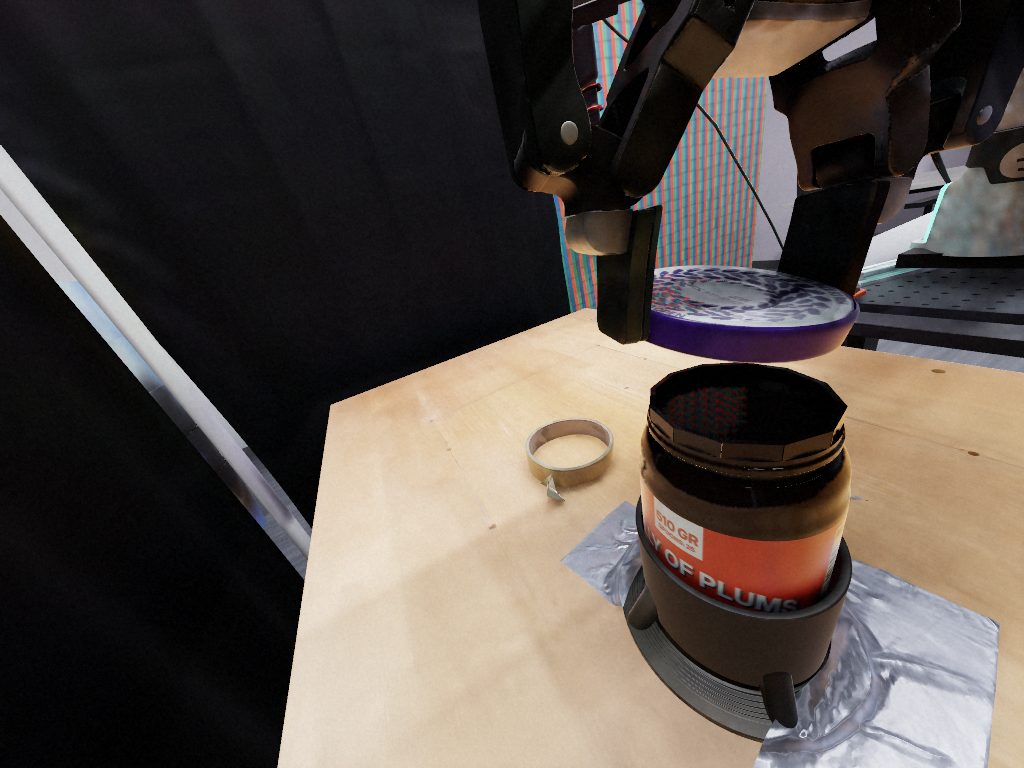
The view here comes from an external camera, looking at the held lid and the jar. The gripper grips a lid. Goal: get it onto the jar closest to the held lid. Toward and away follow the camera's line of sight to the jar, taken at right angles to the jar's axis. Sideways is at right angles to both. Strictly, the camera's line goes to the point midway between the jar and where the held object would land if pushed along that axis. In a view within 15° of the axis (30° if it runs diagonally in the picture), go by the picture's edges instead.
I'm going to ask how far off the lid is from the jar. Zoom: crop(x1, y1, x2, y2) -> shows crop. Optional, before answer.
crop(564, 200, 1024, 660)
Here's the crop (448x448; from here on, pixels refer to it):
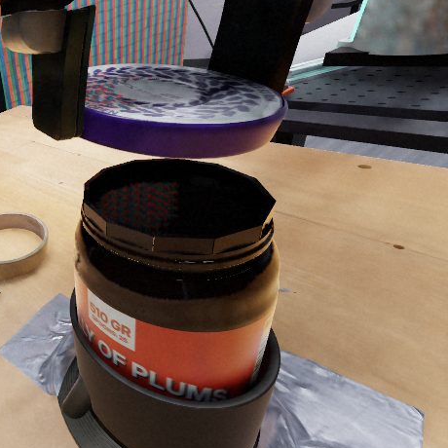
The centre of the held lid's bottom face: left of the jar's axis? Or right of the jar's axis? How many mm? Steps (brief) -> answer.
Bottom at (145, 115), jar at (165, 190)
Gap along the axis ≈ 31.3 mm
Pushed straight on, it lands at (143, 191)
Its miss has a component of 22.2 px left
Scale that way ≈ 3.07 px/mm
Offset = 22.2 / 3.07 = 7.2 mm
=> Left, 7.2 mm
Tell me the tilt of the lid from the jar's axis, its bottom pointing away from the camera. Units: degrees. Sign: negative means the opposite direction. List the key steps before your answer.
If it were straight, the lid would be seen about 71° from end-on
It's seen about 71° from end-on
Its back end leans 71 - 71 = 0°
=> 0
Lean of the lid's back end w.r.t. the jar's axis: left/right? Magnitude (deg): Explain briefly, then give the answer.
Bottom at (145, 115)
10 mm back along its center line: (153, 86)
If it were straight, that would be at (146, 86)
The difference has a component of 7.3 px right
At about 3.54 px/mm, that's 7.3 / 3.54 = 2.1 mm
Its back end leans asin(2.1 / 10) = 12° that way, so its bottom points left
=> Right, 12 degrees
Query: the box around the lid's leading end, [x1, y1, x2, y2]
[48, 87, 271, 160]
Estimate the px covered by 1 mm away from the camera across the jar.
1.3
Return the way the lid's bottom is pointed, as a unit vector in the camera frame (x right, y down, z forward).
[0.06, 0.84, 0.53]
